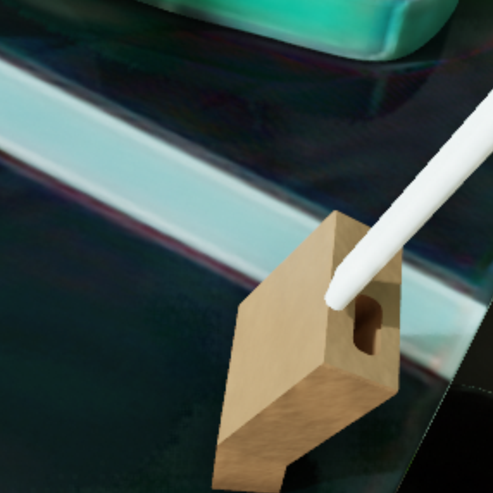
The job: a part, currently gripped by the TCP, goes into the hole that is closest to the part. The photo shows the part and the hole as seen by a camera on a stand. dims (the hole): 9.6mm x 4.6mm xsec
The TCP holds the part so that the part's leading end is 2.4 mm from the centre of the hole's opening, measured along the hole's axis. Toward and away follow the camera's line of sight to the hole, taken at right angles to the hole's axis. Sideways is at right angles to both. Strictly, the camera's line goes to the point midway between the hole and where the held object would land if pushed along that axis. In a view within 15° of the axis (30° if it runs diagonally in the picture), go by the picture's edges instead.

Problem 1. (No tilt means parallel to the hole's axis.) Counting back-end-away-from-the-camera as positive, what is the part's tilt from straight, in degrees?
-3 degrees
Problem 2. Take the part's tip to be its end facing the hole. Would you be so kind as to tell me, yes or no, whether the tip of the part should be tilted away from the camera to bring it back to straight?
No
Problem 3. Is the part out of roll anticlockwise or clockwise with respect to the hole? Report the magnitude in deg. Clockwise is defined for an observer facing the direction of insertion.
15 deg clockwise
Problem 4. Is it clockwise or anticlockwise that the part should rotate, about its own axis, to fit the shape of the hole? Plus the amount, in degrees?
15 deg anticlockwise
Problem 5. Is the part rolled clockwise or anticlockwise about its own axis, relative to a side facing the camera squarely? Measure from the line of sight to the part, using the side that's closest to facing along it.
anticlockwise
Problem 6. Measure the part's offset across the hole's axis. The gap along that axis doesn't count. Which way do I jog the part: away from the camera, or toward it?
away
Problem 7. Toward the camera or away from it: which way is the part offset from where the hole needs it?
Toward
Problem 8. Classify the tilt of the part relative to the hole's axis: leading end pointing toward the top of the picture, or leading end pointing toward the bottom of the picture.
down
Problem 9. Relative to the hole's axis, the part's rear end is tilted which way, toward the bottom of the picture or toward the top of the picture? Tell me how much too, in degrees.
5 deg up
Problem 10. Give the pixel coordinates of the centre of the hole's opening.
(368, 324)
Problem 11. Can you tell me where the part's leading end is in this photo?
(340, 287)
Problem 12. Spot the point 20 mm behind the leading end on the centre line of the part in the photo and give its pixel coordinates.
(418, 201)
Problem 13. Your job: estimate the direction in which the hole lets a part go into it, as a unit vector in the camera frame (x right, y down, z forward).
[-0.62, 0.43, 0.66]
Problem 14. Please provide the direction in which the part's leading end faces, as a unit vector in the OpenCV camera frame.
[-0.54, 0.46, 0.70]
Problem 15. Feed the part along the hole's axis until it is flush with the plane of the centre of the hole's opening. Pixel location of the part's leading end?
(331, 295)
